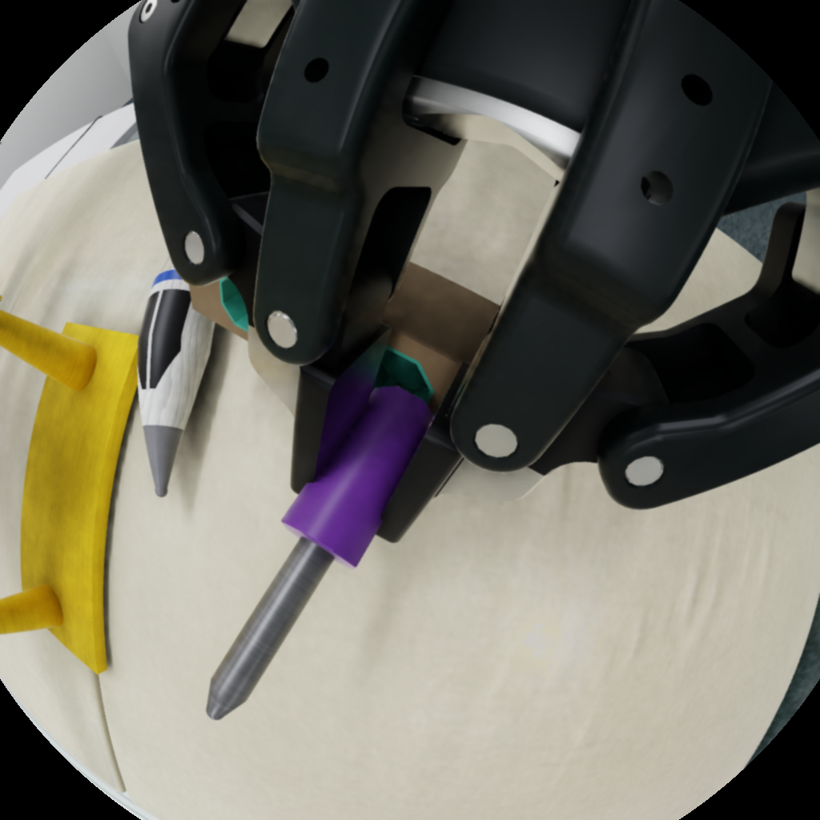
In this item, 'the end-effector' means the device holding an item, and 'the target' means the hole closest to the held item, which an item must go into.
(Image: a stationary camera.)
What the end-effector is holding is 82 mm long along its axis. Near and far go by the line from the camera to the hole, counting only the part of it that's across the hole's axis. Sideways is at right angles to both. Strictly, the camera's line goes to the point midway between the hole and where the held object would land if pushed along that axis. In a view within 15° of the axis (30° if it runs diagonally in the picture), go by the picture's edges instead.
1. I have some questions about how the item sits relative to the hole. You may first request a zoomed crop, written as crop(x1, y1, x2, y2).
crop(180, 360, 560, 740)
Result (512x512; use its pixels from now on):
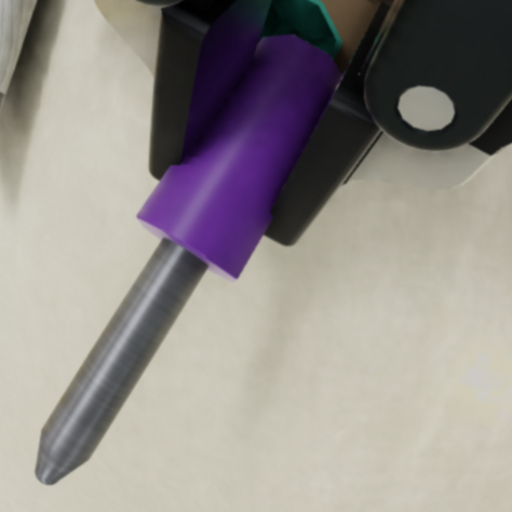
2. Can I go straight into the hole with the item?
No. Tilt the item's rear end 8° toward the viewer, pivoting on its leading end. Move the item 6.2 mm to the left and 1.8 mm toward the viewer. Then guide it straight in.
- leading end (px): (301, 69)
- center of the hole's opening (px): (286, 30)
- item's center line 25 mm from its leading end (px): (229, 183)
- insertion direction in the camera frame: [0.40, -0.63, 0.66]
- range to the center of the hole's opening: 8.4 cm
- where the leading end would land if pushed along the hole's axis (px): (310, 55)
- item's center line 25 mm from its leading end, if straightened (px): (232, 176)
